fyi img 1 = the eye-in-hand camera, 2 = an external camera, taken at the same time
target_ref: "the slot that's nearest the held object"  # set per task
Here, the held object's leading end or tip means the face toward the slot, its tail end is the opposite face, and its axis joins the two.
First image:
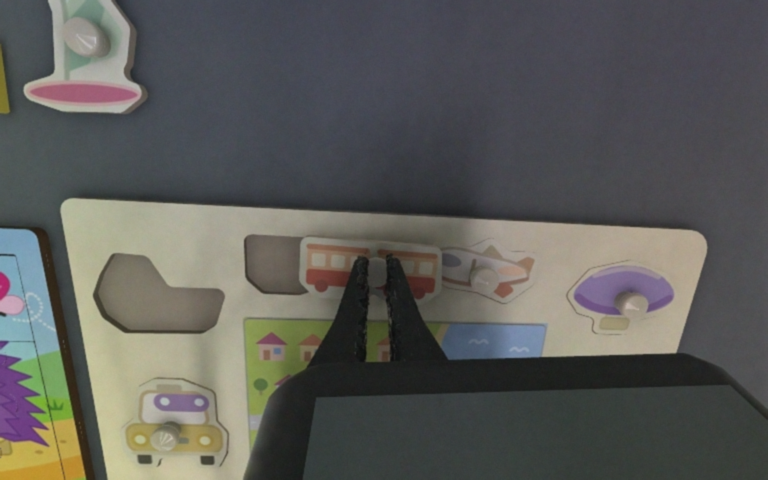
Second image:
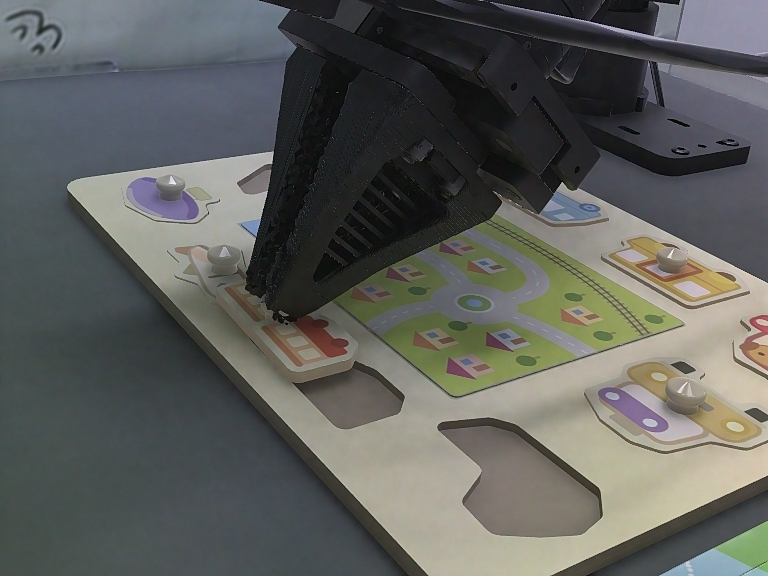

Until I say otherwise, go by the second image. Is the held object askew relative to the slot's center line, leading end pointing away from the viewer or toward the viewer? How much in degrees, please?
away, 0.6°

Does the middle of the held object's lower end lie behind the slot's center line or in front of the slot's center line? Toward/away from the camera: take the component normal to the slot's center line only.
behind

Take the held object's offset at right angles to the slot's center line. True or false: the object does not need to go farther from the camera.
True

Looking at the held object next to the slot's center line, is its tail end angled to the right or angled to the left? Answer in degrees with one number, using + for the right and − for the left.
-0.6

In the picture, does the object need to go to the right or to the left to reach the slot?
It needs to go to the right.

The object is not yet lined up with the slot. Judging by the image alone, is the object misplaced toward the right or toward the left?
Toward the left

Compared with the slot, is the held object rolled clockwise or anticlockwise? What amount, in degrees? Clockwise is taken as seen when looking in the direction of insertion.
clockwise, 1.5°
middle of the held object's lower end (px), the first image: [372, 269]
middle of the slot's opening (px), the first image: [316, 267]
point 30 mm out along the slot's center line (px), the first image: [303, 294]
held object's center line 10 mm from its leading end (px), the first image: [372, 277]
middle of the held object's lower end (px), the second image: [286, 328]
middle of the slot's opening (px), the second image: [326, 368]
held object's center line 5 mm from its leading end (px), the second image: [286, 315]
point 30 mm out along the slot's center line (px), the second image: [332, 283]
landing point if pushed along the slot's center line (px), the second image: [286, 333]
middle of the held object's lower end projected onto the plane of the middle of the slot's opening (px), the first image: [372, 268]
